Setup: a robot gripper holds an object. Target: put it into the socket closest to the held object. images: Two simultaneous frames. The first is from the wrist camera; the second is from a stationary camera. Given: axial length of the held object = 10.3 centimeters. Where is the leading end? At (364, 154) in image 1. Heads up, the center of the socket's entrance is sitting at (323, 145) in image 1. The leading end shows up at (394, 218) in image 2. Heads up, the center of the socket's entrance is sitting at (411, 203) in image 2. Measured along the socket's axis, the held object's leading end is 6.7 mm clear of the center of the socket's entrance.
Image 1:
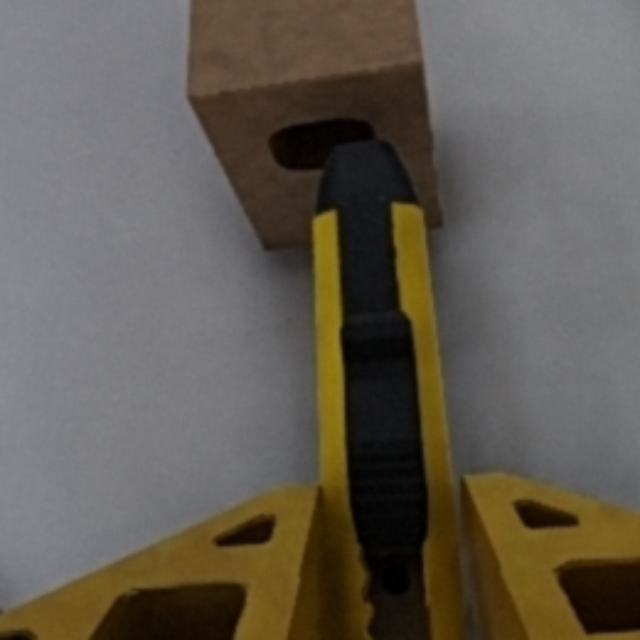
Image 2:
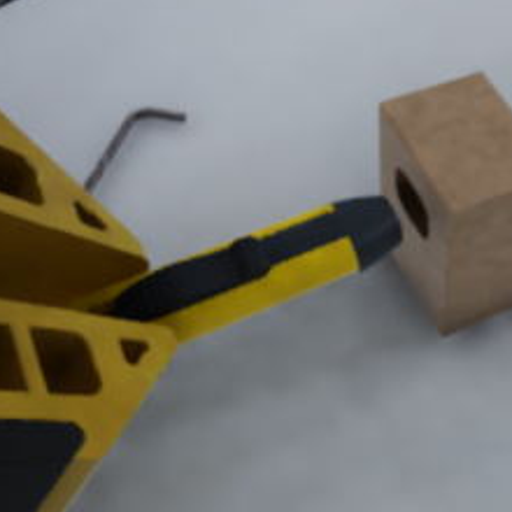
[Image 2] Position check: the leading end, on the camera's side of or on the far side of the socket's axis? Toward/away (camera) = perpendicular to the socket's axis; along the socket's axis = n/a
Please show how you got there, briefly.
Image 2: leading end at (394, 218), socket at (411, 203)
Image 1: leading end at (364, 154), socket at (323, 145)
Let g be the gap along the axis, d the offset away from image 2's camera, and s the offset downward in image 2
s ≈ 1.6 mm
In image 2 it looks 4.0 mm out along the axis: 0.96 g + 0.29 d = 4.0
In image 1 it looks 5.5 mm across the axis (right is positive): -0.48 d + 0.88 s = 5.5
Solving: g = 6.7 mm, d = -8.5 mm
Answer: Camera's side

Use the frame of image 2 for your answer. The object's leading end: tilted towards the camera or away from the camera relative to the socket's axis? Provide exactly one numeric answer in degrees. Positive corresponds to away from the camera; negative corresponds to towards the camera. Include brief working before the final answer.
If it were straight, the object would be seen about 75° from end-on
It's seen about 80° from end-on
Its tail end leans 80 - 75 = 5° away from the camera, so its leading end points towards the camera
Answer: -5

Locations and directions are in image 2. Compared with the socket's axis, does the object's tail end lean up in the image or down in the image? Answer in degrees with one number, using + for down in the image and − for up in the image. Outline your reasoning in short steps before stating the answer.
Leading end at (394, 218)
30 mm back along its center line: (243, 278)
If it were straight, that would be at (242, 273)
The difference has a component of 5.5 px down in the image
At about 5.49 px/mm, that's 5.5 / 5.49 = 1.0 mm
Its tail end leans asin(1.0 / 30) = 2° that way, so its leading end points up in the image
Answer: 2
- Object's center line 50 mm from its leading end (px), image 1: (391, 546)
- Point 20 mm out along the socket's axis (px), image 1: (330, 266)
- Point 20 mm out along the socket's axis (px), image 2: (318, 236)
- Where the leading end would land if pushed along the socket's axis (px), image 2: (426, 207)
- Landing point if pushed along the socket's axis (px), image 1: (360, 115)
